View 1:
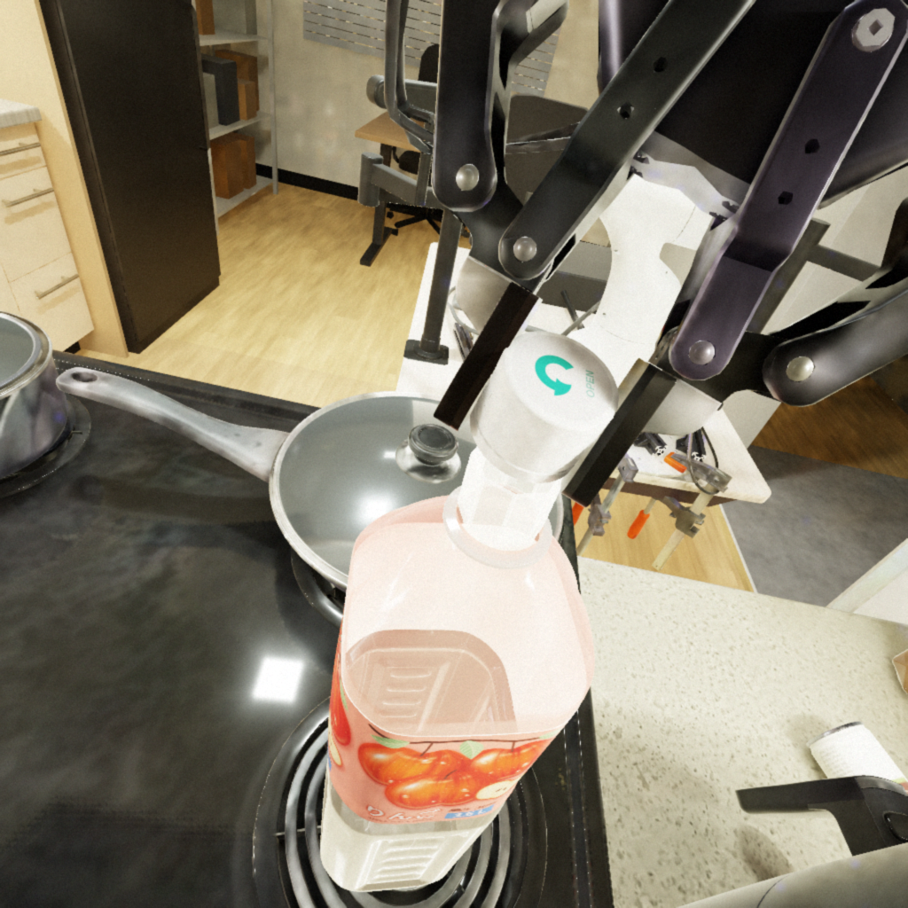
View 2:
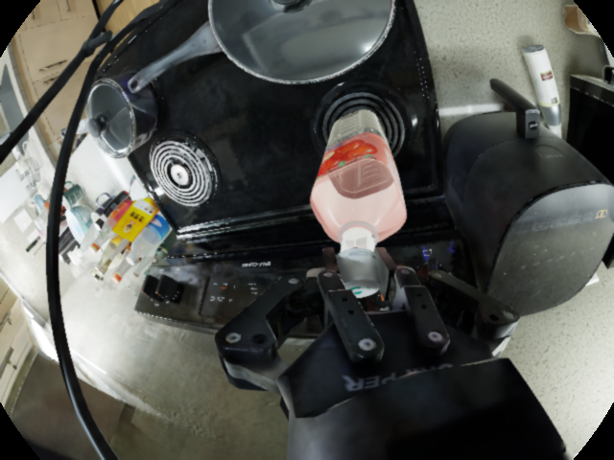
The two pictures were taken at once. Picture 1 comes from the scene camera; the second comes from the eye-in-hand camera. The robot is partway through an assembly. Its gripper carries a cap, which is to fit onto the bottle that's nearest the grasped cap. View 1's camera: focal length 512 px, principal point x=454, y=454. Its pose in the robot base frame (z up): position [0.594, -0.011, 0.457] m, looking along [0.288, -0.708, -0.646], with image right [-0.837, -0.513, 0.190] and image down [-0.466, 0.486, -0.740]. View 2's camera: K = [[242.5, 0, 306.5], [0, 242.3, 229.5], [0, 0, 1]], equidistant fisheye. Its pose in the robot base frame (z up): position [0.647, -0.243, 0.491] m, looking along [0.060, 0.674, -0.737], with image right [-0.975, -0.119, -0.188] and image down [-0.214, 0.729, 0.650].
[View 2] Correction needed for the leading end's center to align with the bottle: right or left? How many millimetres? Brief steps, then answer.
Leading end at x=354, y=259, bottle at x=356, y=258
Gap along the axis ≈ 6.5 mm
Pushed straight on, it lands at x=355, y=253
Its miss has a component of 1.8 px left
Scale that way ≈ 1.37 px/mm
Offset = 1.8 / 1.37 = 1.3 mm
Answer: Right, 1.3 mm
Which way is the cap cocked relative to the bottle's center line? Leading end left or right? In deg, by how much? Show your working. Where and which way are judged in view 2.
Leading end at x=354, y=259
20 mm back along its center line: x=357, y=285
If it were straight, that would be at x=353, y=282
The difference has a component of 5.2 px right
At about 1.53 px/mm, that's 5.2 / 1.53 = 3.4 mm
Its tail end leans asin(3.4 / 20) = 10° that way, so its leading end points left
Answer: Left, 10 degrees
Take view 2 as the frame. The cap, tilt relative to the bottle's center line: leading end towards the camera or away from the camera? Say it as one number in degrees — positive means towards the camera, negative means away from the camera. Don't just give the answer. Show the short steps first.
Leading end at x=354, y=259
20 mm back along its center line: x=357, y=285
If it were straight, that would be at x=353, y=282
The difference has a component of 3.6 px away from the camera
At about 0.91 px/mm, that's 3.6 / 0.91 = 4.0 mm
Its tail end leans asin(4.0 / 20) = 12° that way, so its leading end points towards the camera
Answer: 12
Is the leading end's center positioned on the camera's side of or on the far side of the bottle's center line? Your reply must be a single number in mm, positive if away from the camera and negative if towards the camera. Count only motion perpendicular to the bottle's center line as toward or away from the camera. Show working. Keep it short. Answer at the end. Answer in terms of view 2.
View 2: leading end at x=354, y=259, bottle at x=356, y=258
View 1: leading end at x=524, y=432, bottle at x=518, y=463
Let g be the gap along the axis, d the offset away from view 2's camera, and s the offset to the right in view 2
s ≈ -1.3 mm
In view 2 it looks 1.1 mm out along the axis: 0.73 g + 0.68 d = 1.1
In view 1 it looks 8.4 mm out along the axis: 0.78 g - 0.63 d = 8.4
Solving: g = 6.5 mm, d = -5.3 mm
Answer: -5.3
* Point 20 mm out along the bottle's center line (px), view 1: x=540, y=403
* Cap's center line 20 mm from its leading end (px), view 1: x=557, y=384
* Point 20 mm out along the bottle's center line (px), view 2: x=355, y=280
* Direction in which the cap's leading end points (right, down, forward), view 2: [0.00, -0.78, 0.62]
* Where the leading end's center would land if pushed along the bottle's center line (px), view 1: x=518, y=450
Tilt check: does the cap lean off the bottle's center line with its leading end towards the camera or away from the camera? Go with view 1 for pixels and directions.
Away
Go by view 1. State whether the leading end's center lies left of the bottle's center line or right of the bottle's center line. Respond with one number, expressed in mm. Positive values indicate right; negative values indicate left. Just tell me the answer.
-1.2
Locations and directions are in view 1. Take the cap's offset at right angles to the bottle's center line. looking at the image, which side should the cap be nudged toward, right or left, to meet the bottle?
right
